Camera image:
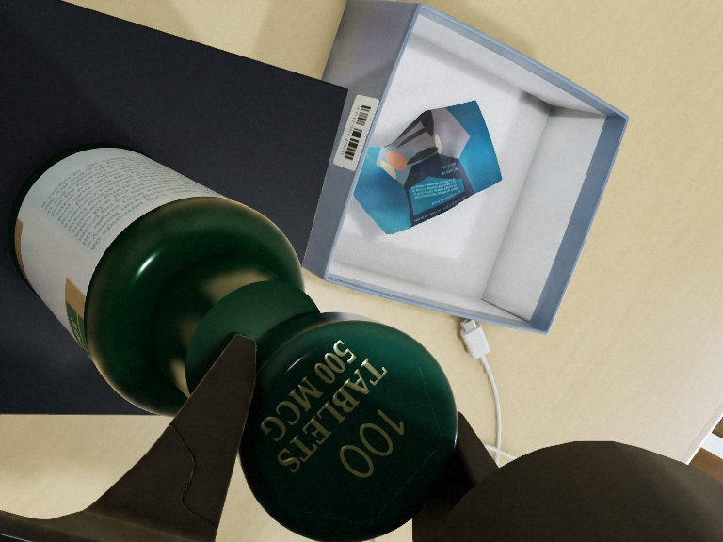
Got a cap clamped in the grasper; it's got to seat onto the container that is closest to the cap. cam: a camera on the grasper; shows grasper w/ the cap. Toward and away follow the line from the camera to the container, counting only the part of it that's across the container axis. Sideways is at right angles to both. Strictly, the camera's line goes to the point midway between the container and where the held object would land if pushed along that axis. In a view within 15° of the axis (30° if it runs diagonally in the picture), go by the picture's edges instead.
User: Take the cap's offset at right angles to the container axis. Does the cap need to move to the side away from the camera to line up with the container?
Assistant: No
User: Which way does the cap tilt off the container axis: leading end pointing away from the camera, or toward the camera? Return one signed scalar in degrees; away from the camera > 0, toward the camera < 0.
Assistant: 23.4
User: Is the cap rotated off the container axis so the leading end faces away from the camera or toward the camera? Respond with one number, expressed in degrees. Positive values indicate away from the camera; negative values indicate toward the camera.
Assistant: 23.4
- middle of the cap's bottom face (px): (331, 412)
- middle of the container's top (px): (258, 355)
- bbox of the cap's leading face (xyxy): [228, 311, 427, 511]
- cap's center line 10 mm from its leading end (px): (343, 424)
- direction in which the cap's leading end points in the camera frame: [-0.26, -0.07, 0.96]
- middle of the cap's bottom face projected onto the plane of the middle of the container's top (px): (295, 384)
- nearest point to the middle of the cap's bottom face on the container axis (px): (293, 382)
